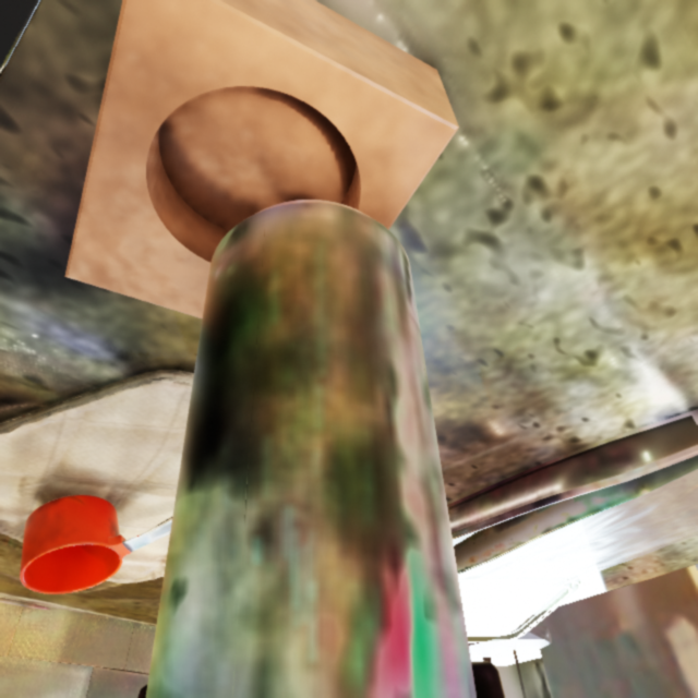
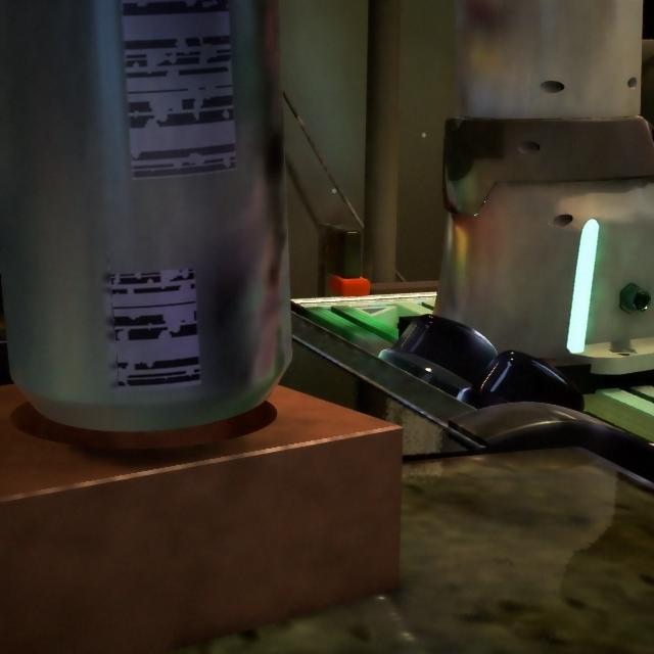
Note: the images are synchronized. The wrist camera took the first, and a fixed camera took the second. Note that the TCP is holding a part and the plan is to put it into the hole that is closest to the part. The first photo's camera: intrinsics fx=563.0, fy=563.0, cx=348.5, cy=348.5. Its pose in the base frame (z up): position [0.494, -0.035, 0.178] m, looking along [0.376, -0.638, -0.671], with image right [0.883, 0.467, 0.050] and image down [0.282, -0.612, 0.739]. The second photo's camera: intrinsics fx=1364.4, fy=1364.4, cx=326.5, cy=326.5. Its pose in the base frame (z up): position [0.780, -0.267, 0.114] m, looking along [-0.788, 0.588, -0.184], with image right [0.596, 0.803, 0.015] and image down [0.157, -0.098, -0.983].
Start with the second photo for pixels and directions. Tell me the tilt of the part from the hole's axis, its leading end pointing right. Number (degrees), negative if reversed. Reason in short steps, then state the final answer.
Leading end at (155, 393)
50 mm back along its center line: (139, 151)
If it were straight, that would be at (152, 149)
The difference has a component of 13.8 px left
At about 5.09 px/mm, that's 13.8 / 5.09 = 2.7 mm
Its tail end leans asin(2.7 / 50) = 3° that way, so its leading end points right
So: 3
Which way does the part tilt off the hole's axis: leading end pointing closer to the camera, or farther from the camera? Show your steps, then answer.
If it were straight, the part would be seen about 77° from end-on
It's seen about 73° from end-on
Its tail end leans 77 - 73 = 4° closer to the camera, so its leading end points farther from the camera
So: Farther
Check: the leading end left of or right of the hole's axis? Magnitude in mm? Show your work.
Leading end at (155, 393), hole at (145, 412)
Gap along the axis ≈ 10.1 mm
Pushed straight in, it lands at (155, 440)
Its miss has a component of 10.0 px right
Scale that way ≈ 4.67 px/mm
Offset = 10.0 / 4.67 = 2.1 mm
So: Right, 2.1 mm
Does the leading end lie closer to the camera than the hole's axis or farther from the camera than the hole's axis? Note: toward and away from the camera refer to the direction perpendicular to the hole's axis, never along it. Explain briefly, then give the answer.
The second photo: leading end at (155, 393), hole at (145, 412)
The first photo: leading end at (311, 266), hole at (255, 193)
Let g be the gap along the axis, d the offset away from the second photo's camera, and s the offset to the right in the second photo
s ≈ 2.1 mm
In the second photo it looks 3.9 mm out along the axis: 0.97 g + 0.25 d = 3.9
In the first photo it looks 18.2 mm out along the axis: 0.54 g - 0.59 d - 0.6 s = 18.2
Solving: g = 10.1 mm, d = -23.7 mm
So: Closer
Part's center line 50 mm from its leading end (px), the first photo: (312, 412)
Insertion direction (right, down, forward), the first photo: [-0.05, -0.74, 0.67]
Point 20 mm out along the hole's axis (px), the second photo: (144, 324)
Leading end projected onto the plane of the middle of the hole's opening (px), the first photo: (311, 245)
